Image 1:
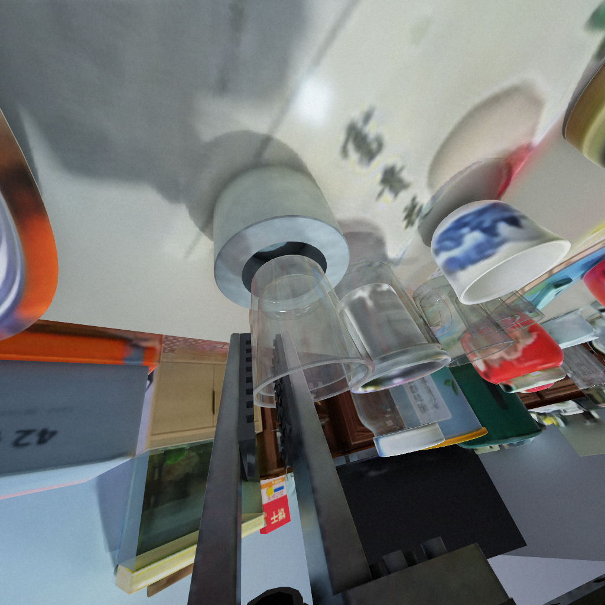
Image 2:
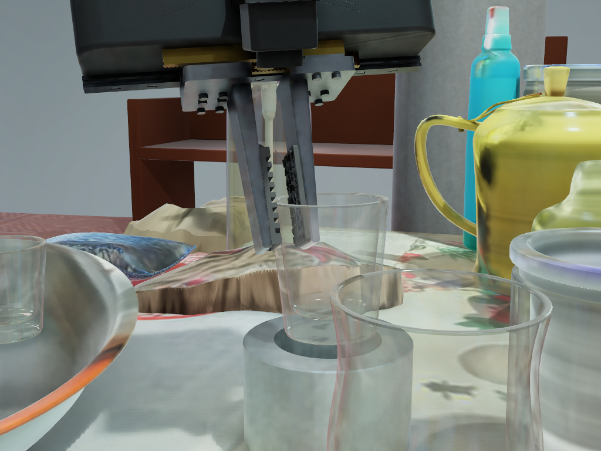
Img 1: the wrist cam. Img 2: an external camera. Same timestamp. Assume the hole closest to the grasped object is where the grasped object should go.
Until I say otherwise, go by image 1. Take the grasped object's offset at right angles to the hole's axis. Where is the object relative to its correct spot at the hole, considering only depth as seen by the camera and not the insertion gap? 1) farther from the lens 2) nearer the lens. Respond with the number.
1
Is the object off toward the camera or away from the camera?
away from the camera
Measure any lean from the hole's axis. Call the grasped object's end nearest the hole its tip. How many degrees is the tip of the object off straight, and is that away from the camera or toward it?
3.1°, away from the camera
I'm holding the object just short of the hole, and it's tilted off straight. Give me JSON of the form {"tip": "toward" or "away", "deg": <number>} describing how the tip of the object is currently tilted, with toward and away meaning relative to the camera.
{"tip": "away", "deg": 3.1}
